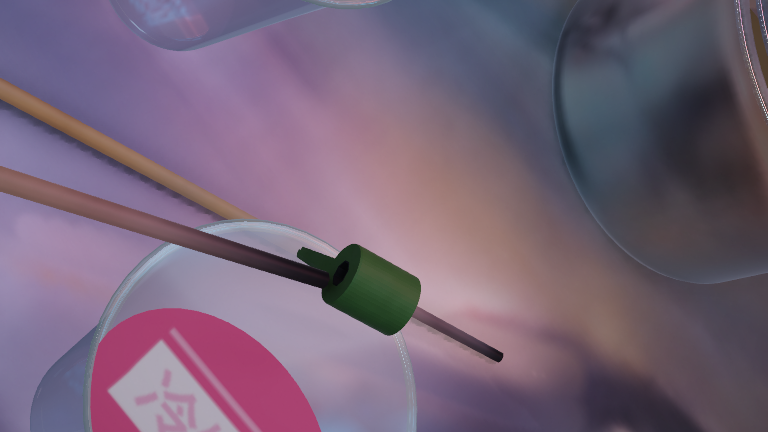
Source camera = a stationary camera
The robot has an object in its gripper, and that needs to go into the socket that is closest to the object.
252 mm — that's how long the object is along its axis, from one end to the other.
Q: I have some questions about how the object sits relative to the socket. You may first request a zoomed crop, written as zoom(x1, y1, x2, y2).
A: zoom(250, 180, 400, 330)
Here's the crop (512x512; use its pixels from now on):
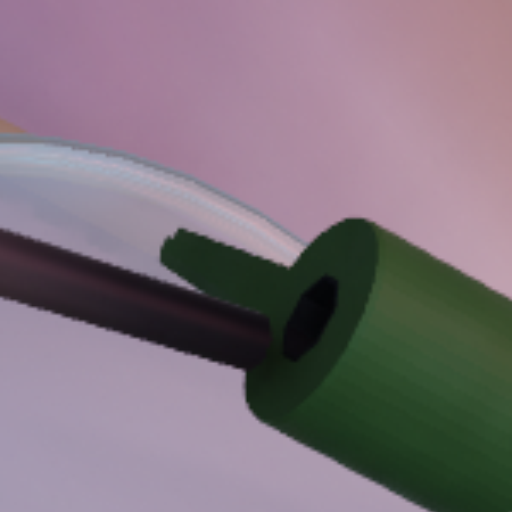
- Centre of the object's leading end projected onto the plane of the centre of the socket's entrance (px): x=272, y=352
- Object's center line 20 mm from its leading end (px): x=36, y=273
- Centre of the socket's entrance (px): x=310, y=317
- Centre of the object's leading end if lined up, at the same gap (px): x=290, y=307
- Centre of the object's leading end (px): x=252, y=341

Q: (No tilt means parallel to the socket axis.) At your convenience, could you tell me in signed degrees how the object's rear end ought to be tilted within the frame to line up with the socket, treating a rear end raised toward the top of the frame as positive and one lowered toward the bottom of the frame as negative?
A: +9°

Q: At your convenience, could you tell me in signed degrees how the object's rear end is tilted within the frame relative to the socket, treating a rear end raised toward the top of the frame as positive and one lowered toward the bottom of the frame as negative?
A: -9°

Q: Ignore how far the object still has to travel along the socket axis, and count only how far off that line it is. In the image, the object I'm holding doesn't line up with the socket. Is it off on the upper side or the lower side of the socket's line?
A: lower

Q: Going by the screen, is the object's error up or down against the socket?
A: The error is down on the screen.
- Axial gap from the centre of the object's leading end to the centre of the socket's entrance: 1.8 mm

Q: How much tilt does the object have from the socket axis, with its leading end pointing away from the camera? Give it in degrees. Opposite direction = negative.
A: 12

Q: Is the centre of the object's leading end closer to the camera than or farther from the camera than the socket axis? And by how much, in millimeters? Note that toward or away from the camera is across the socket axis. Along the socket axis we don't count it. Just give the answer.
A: Farther, 3.1 mm

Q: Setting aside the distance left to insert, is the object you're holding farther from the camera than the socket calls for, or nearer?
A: Farther
